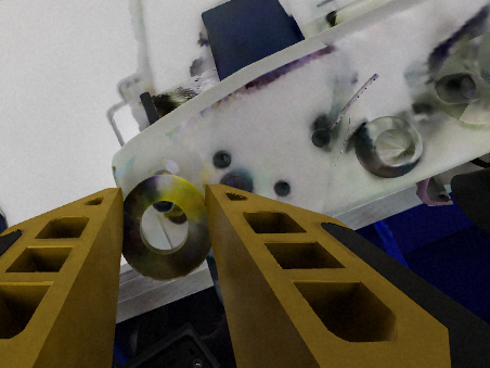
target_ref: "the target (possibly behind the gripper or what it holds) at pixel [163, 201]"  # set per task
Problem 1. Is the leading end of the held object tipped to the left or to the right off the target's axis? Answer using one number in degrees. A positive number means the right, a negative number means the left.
0
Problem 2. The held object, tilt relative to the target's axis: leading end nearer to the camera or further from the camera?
further
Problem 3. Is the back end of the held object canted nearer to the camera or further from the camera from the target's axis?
nearer
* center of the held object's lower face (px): (163, 223)
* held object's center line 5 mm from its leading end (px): (163, 226)
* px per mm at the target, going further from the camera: 2.1
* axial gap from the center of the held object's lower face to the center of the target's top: 23.5 mm
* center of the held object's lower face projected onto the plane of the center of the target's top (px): (163, 201)
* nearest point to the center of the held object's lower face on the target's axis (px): (162, 223)
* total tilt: 11°
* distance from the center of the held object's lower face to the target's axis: 0.3 mm
